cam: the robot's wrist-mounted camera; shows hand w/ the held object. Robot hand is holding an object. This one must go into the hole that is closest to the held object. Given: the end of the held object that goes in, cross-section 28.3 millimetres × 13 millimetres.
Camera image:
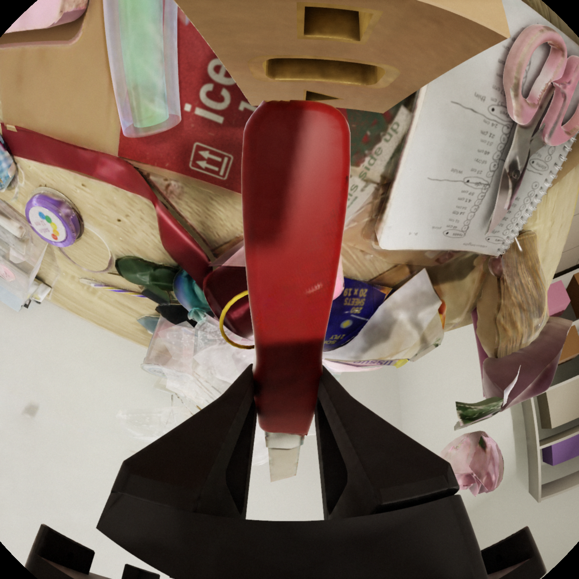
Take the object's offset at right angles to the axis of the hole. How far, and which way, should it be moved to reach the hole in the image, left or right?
7 mm right
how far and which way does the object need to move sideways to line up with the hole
7 mm right
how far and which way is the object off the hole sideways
7 mm left
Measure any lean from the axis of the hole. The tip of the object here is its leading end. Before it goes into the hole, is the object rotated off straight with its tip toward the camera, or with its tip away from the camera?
It's rotated with its tip toward the camera.
